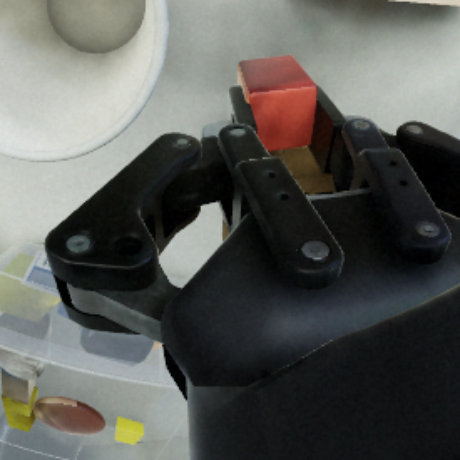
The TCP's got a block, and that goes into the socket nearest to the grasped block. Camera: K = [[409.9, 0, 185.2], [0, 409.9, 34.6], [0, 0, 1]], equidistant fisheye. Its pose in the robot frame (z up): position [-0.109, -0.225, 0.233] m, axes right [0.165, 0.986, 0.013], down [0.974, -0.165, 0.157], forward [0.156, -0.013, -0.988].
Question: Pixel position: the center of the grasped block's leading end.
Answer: (273, 130)

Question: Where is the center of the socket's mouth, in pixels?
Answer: (327, 166)

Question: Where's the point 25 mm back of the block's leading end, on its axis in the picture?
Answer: (274, 77)

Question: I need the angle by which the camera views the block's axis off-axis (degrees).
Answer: 61°

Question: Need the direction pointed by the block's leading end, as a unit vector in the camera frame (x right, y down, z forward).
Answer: [0.06, 0.96, 0.27]

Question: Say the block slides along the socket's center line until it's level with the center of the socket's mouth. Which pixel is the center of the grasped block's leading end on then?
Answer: (270, 154)

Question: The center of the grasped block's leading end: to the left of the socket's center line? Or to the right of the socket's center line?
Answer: Left

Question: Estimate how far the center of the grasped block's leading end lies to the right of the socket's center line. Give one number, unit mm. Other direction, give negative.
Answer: -25.0

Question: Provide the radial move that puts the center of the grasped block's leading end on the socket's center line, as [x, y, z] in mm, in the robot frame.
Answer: [4.1, 21.4, 13.3]

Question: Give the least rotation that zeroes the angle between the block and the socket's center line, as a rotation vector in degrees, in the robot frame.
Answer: [-1, -6, -5]

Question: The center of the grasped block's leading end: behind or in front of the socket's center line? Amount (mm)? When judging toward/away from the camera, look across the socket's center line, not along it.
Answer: Behind, 5.6 mm

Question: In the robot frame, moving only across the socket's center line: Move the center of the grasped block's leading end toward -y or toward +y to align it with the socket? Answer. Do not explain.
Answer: +y

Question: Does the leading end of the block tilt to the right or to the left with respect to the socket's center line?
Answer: Right

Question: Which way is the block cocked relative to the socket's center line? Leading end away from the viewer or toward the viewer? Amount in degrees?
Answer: Away, 8°

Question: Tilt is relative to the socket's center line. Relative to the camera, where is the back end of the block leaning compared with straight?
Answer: Toward the camera
